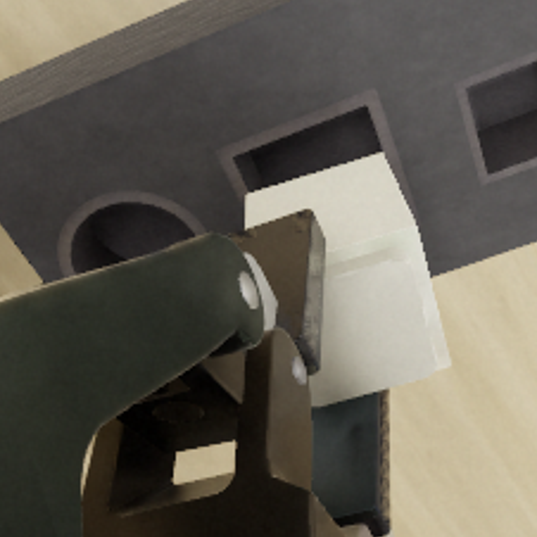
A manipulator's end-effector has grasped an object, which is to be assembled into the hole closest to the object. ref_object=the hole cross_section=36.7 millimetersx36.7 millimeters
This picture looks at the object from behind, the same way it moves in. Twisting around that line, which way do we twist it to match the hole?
Counterclockwise.
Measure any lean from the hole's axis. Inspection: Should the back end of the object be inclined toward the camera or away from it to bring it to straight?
The back end should be inclined 6° away from the camera.
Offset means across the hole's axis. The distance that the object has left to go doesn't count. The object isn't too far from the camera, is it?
No, it isn't.
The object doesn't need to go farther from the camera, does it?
Yes, it does.
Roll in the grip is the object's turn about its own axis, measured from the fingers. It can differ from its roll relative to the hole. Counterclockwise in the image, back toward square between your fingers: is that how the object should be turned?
Yes
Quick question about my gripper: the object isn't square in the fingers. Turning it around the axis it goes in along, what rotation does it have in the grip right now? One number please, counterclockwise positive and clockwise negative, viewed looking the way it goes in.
-5°
